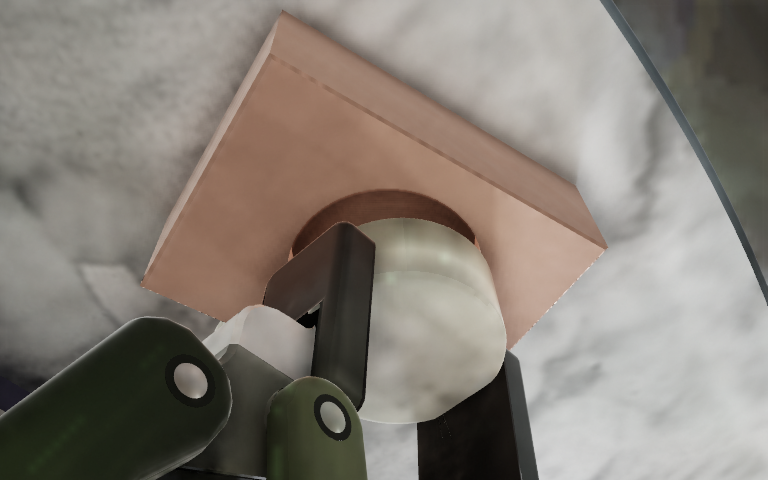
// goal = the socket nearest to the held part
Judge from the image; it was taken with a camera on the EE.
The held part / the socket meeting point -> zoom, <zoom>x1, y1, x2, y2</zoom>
<zoom>130, 70, 500, 440</zoom>
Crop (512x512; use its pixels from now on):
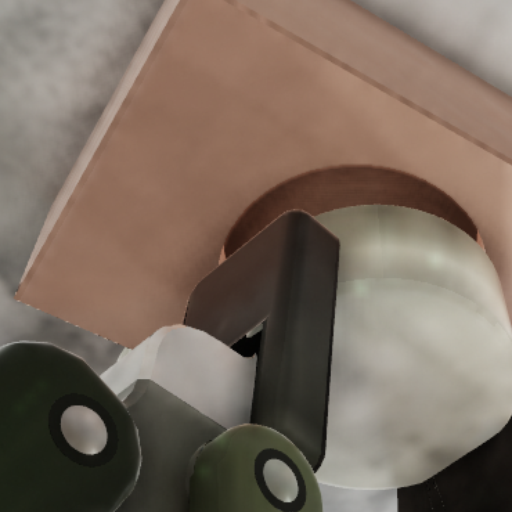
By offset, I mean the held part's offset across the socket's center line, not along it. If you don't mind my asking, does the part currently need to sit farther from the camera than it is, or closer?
closer
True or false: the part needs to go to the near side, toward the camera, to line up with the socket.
True
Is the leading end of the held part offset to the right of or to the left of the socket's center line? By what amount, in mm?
2 mm right
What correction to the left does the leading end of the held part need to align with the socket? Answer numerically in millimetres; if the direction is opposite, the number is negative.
2
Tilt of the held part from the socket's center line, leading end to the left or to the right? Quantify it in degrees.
0°
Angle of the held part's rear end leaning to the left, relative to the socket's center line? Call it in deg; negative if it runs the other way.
0
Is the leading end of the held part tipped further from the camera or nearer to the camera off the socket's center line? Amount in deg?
1° nearer
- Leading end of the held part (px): [371, 313]
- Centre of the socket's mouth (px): [353, 281]
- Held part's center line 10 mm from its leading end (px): [375, 362]
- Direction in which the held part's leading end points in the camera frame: [-0.04, -0.57, 0.82]
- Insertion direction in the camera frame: [-0.04, -0.55, 0.83]
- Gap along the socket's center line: 2 mm
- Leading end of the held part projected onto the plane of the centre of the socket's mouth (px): [370, 305]
